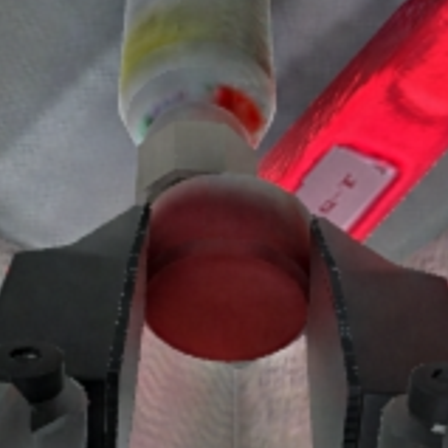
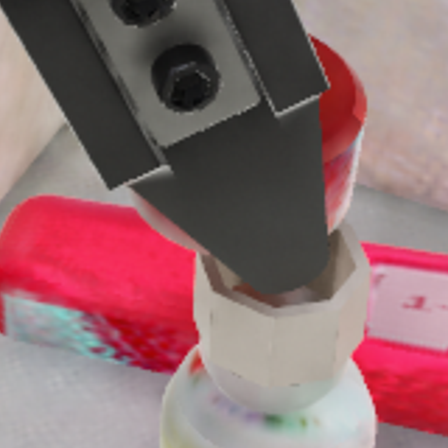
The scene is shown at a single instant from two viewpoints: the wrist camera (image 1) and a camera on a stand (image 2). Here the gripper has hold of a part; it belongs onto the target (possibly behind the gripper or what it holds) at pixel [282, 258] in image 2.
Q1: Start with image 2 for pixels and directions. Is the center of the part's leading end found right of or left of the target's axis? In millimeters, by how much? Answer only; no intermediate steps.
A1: left, 5.1 mm
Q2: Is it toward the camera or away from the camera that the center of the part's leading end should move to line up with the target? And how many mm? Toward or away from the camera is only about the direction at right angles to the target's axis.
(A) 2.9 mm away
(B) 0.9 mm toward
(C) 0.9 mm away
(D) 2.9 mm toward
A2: D
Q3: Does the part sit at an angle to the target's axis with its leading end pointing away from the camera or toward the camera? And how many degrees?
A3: away, 4 degrees
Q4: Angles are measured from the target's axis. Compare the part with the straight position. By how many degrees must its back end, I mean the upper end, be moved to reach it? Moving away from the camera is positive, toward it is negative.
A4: +4°
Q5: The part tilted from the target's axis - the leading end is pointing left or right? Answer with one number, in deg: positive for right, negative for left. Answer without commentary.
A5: -2
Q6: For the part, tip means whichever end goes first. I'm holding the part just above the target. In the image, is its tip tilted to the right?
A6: No
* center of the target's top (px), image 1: [195, 214]
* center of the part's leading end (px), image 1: [231, 234]
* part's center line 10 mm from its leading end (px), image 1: [226, 291]
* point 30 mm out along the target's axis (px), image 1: [194, 391]
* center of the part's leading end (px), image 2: [237, 181]
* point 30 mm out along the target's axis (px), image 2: [302, 18]
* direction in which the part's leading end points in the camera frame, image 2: [0.00, 0.74, 0.68]
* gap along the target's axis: 7.2 mm
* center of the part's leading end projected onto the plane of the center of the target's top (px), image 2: [234, 234]
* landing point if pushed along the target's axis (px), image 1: [230, 195]
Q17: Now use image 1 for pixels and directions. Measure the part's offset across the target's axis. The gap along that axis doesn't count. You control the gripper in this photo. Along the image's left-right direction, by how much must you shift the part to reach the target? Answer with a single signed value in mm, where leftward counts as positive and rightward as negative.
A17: +4.7 mm
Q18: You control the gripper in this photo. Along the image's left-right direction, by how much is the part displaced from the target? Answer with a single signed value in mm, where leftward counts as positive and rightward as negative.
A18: -4.7 mm
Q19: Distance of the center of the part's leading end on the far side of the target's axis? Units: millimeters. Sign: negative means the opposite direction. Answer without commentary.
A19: -3.5
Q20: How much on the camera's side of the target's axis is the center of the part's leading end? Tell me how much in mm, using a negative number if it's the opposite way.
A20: 3.5
